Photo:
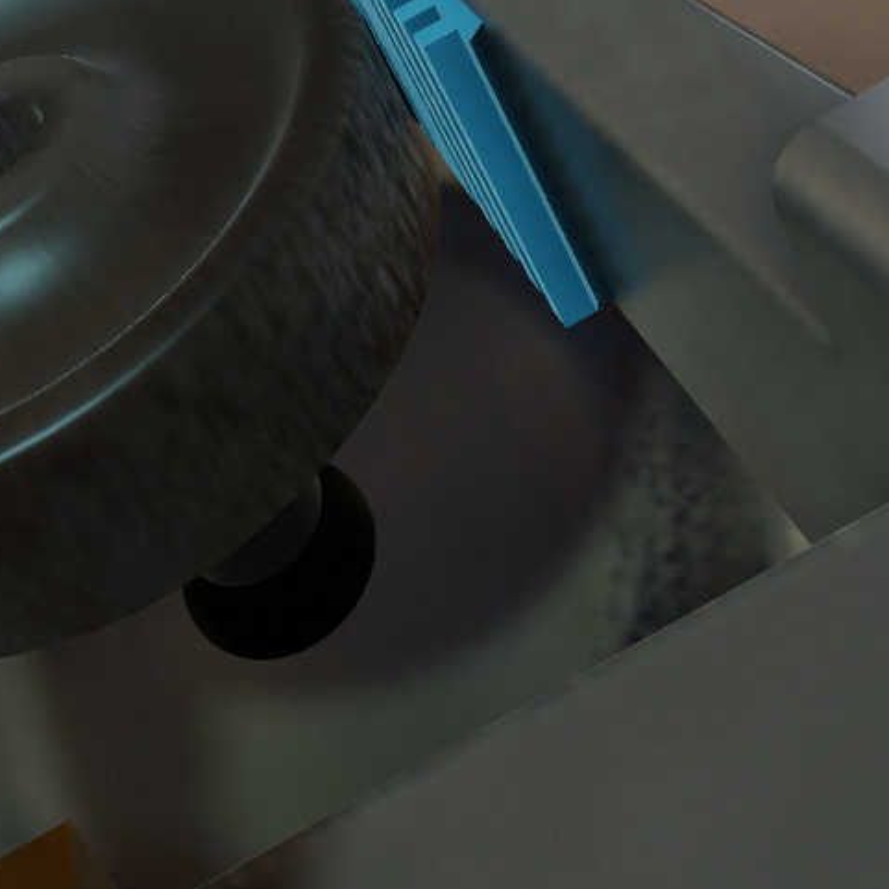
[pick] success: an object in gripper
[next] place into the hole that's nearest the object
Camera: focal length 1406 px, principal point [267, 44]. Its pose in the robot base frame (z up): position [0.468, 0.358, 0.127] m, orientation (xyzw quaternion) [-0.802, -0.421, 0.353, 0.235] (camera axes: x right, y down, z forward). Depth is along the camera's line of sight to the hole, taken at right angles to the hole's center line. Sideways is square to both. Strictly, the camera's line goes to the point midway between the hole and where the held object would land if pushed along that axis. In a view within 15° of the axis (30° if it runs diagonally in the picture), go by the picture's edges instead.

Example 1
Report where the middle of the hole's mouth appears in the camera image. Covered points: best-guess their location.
[277, 553]
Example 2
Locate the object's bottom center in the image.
[257, 521]
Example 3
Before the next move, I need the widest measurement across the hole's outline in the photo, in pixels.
217 px
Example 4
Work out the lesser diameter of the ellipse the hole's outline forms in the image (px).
179 px
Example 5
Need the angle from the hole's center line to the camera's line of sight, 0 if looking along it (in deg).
33.5 degrees
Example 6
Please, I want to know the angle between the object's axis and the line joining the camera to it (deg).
41.3 degrees
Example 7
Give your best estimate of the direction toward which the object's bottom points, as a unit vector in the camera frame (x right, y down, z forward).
[0.41, 0.73, 0.55]
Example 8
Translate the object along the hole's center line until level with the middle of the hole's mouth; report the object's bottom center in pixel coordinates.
[280, 549]
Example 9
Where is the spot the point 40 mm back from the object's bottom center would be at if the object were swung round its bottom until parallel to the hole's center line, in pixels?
[71, 295]
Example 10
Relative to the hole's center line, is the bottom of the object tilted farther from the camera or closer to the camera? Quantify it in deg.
Closer, 6.4 degrees
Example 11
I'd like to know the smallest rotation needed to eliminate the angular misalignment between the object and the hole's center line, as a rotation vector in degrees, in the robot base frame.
[0, 7, 0]
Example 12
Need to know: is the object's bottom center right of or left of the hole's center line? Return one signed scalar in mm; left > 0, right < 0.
-0.5
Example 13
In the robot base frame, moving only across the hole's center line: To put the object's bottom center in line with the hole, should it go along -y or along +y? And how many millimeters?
-y, 0.5 mm
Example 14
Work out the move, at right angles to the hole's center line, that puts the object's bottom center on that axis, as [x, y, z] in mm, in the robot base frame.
[0.2, -0.5, 0.0]
